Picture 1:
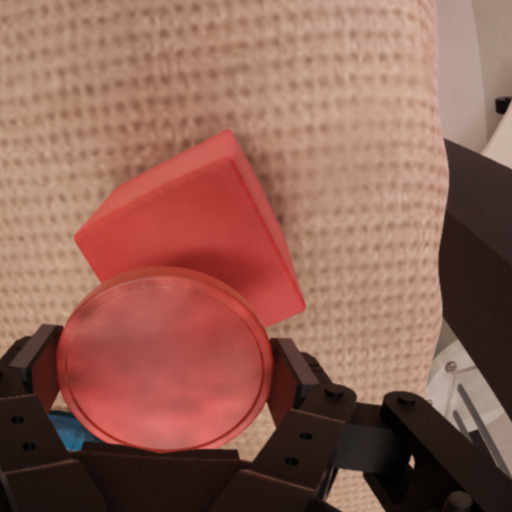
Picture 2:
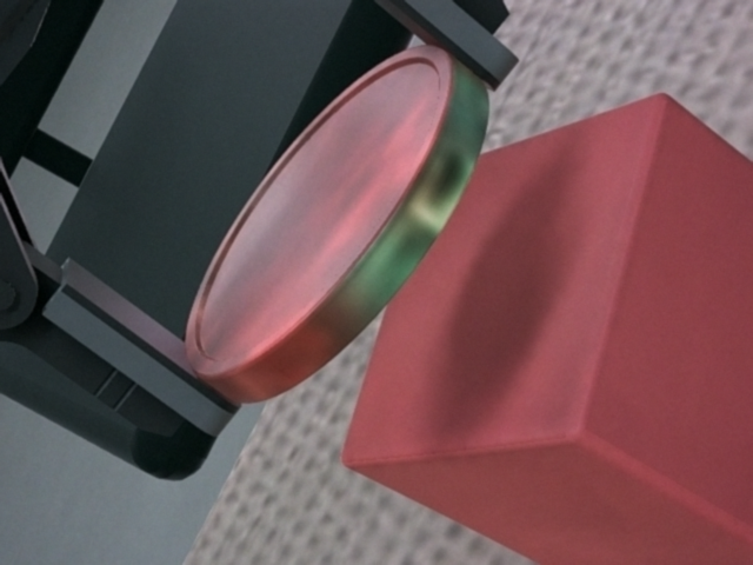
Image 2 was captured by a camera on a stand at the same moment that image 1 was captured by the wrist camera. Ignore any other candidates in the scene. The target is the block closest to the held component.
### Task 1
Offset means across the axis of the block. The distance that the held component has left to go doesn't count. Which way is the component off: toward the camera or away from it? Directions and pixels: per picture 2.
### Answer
Toward the camera, 14.2 mm.
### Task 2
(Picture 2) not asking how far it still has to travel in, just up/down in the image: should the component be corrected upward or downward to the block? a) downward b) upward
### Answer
b
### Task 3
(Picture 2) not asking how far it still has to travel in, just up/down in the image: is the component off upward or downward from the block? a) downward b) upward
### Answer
a
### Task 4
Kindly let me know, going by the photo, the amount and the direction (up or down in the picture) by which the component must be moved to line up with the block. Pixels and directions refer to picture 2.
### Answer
Up, 5.3 mm
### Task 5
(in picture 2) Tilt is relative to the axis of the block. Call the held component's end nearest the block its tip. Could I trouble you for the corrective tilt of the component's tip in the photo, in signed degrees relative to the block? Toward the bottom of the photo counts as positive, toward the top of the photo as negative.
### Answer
-6°
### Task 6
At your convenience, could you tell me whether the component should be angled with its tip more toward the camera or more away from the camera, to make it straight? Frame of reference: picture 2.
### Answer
Away
